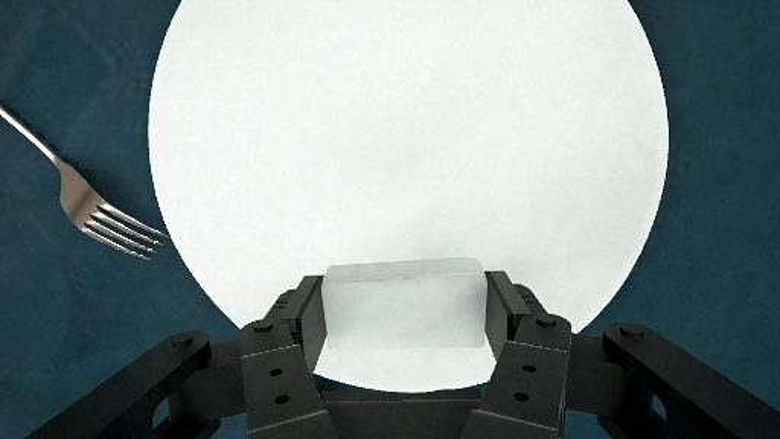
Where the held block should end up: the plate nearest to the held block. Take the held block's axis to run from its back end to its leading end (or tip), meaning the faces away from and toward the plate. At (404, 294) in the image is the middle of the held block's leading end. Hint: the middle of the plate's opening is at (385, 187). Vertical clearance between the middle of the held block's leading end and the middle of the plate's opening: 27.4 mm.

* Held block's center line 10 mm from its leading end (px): (404, 310)
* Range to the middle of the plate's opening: 17.6 cm
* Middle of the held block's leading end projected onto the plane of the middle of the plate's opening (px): (412, 262)
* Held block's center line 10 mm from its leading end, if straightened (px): (400, 308)
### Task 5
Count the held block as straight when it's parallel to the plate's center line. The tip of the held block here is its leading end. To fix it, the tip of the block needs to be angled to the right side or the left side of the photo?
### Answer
It needs to be angled to the right side.
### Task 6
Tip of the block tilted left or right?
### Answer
Left
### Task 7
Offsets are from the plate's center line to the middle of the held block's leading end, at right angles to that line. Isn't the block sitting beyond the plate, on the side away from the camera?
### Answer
Yes
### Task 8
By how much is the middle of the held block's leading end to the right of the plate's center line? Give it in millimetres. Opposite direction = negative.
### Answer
21.1
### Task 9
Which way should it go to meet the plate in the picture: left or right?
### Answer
Left
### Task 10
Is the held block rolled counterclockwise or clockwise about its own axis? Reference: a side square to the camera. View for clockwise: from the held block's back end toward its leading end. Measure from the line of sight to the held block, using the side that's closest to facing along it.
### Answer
Counterclockwise
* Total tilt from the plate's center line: 8.5°
